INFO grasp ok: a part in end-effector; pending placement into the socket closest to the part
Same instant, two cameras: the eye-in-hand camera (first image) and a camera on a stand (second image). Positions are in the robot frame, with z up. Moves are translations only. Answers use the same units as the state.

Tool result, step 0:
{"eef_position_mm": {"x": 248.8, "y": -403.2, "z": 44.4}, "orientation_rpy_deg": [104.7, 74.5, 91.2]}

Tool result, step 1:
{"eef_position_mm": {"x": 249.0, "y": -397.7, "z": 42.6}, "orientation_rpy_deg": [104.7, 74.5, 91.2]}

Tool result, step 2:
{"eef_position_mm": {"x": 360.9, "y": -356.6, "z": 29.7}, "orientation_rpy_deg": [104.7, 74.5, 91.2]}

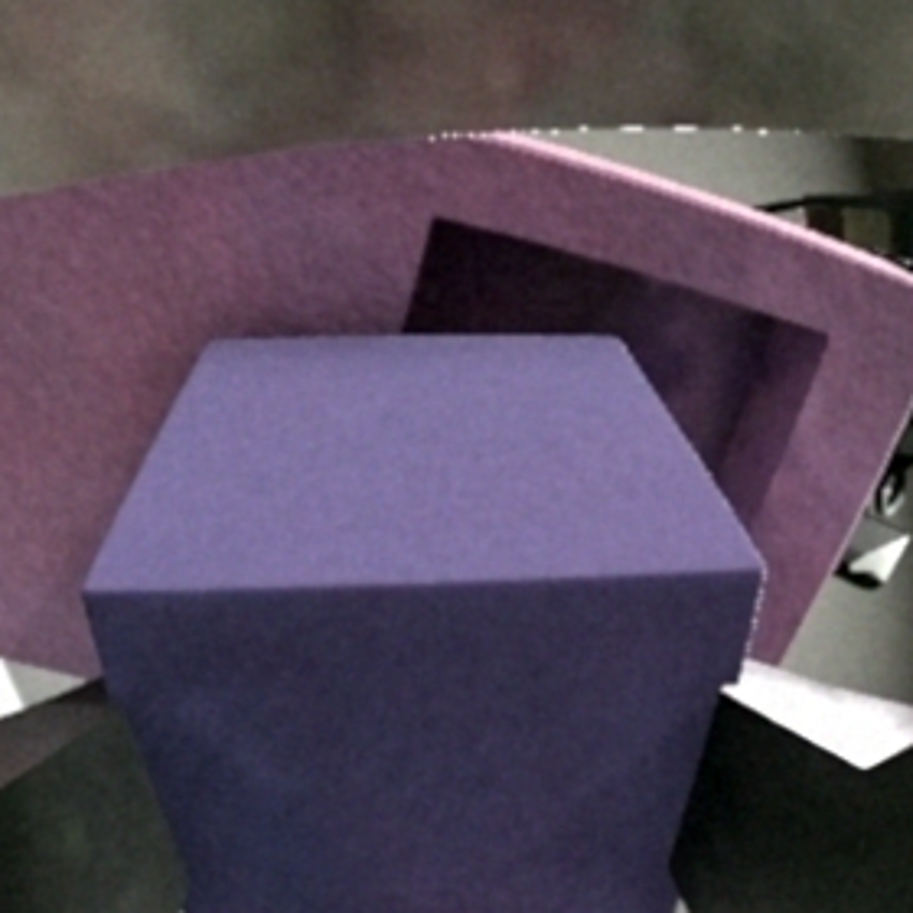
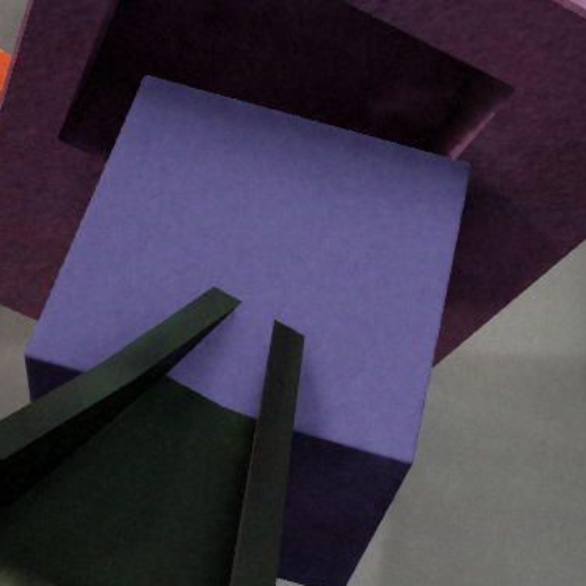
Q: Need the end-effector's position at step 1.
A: {"x": 249.0, "y": -397.7, "z": 42.6}
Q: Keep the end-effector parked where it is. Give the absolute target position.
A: {"x": 360.9, "y": -356.6, "z": 29.7}
